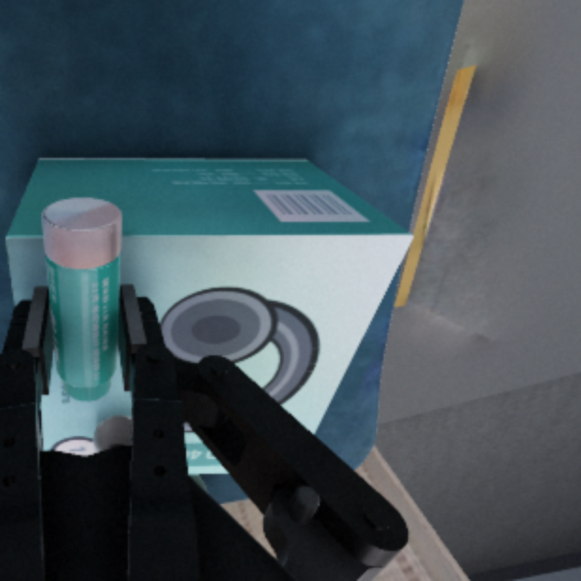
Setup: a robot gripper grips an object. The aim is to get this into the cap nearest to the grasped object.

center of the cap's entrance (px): (119, 435)
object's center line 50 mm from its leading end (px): (84, 287)
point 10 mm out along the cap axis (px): (120, 422)
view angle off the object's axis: 41.6°
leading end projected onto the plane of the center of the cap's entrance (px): (88, 434)
